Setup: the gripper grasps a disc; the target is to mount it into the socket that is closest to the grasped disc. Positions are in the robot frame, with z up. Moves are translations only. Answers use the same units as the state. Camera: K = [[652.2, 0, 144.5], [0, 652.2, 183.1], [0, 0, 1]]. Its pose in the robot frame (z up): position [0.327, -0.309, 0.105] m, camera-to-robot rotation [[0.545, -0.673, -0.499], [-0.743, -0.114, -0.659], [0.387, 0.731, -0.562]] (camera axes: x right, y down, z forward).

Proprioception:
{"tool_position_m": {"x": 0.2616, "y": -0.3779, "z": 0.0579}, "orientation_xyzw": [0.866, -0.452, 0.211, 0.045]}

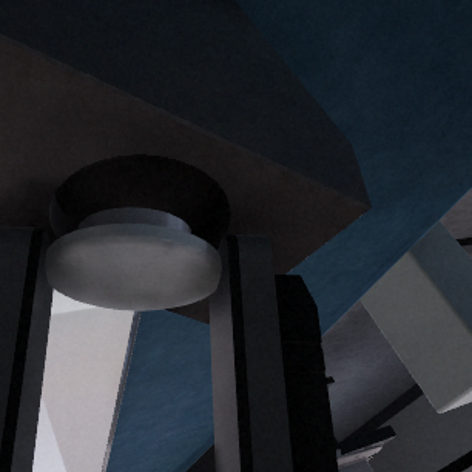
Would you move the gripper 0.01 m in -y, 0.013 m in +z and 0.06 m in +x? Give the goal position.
{"x": 0.3216, "y": -0.3879, "z": 0.0709}
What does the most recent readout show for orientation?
[0.866, -0.452, 0.211, 0.045]
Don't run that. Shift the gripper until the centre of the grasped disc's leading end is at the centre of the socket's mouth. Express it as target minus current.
{"x": 0.0012, "y": -0.0015, "z": -0.0023}
